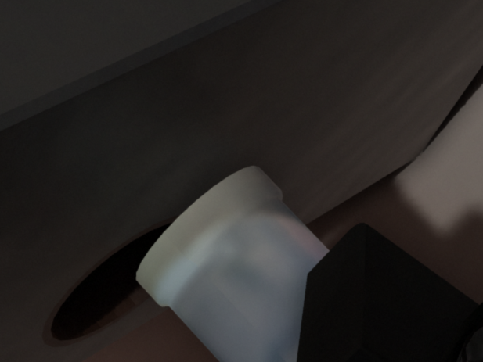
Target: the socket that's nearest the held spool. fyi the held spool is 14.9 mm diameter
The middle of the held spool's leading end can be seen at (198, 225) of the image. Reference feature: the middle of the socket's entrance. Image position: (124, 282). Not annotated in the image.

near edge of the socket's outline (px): (103, 262)
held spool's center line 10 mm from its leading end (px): (273, 306)
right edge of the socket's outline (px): (193, 225)
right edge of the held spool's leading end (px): (260, 169)
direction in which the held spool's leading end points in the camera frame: [-0.67, -0.73, 0.16]
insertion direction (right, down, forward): [-0.62, -0.75, 0.23]
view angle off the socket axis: 73°
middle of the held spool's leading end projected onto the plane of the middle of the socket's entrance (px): (179, 202)
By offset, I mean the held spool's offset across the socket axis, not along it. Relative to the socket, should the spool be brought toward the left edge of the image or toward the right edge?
It should be brought toward the left edge.
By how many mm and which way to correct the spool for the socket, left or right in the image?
8.8 mm left
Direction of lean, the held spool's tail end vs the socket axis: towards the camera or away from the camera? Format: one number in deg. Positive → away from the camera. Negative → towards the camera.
4
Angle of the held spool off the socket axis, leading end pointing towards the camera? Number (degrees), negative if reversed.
4
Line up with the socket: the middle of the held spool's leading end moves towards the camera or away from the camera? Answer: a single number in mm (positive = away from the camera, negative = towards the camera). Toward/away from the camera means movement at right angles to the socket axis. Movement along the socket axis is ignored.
8.1
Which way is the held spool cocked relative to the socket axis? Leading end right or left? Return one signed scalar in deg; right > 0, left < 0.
-3
